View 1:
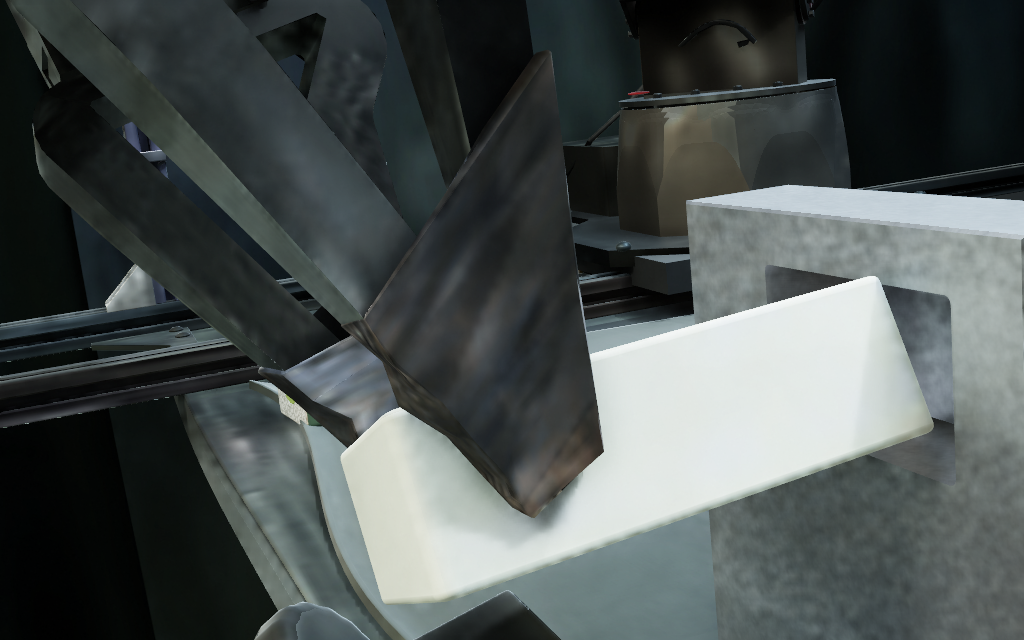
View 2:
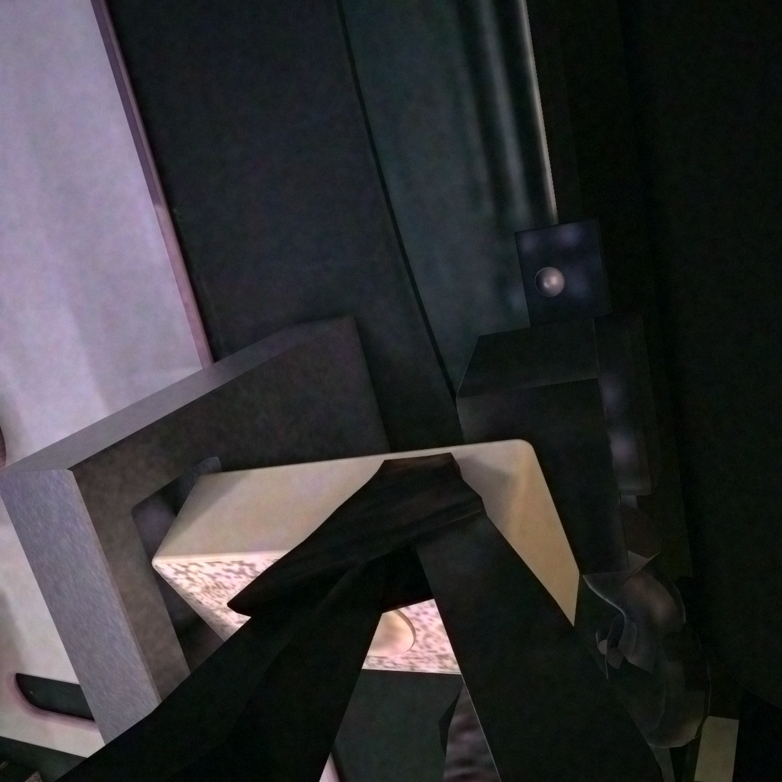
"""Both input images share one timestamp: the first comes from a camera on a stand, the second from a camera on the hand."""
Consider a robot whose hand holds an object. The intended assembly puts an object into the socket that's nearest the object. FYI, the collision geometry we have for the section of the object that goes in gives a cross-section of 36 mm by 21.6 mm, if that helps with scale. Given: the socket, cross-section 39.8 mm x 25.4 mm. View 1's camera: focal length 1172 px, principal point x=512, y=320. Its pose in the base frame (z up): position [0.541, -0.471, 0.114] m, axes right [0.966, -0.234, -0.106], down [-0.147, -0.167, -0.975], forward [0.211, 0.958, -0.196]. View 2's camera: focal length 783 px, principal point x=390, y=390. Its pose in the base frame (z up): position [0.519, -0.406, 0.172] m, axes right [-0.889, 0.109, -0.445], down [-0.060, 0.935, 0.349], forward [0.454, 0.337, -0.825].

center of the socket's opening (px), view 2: x=207, y=567
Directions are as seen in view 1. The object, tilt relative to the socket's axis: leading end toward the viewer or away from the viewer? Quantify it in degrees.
0 deg
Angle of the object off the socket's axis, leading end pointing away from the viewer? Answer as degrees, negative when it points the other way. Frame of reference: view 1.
0
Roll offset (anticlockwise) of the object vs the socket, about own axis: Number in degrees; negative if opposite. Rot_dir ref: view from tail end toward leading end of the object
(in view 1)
+23
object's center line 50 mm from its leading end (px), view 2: x=441, y=560
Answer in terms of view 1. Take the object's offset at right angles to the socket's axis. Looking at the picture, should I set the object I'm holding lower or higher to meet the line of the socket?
higher
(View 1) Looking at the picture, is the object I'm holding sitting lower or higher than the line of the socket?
lower
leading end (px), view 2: x=219, y=570
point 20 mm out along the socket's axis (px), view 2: x=284, y=569
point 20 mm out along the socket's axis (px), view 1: x=733, y=392
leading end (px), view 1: x=836, y=376
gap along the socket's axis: 0.0015 m
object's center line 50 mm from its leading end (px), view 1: x=526, y=474
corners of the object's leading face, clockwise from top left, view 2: x=196, y=473, x=280, y=576, x=243, y=663, x=145, y=562
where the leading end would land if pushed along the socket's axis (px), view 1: x=844, y=374
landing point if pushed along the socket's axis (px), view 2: x=214, y=569
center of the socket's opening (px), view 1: x=851, y=365
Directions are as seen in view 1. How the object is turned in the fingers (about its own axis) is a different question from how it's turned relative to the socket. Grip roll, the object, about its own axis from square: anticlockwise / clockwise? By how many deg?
anticlockwise, 8 deg
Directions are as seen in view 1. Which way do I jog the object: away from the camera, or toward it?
toward
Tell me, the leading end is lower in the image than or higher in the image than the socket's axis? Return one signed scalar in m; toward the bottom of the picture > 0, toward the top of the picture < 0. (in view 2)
+0.0005
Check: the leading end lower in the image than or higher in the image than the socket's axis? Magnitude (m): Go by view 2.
lower, 0.0005 m
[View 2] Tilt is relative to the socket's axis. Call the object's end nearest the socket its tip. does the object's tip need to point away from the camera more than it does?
yes
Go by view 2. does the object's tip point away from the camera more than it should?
no
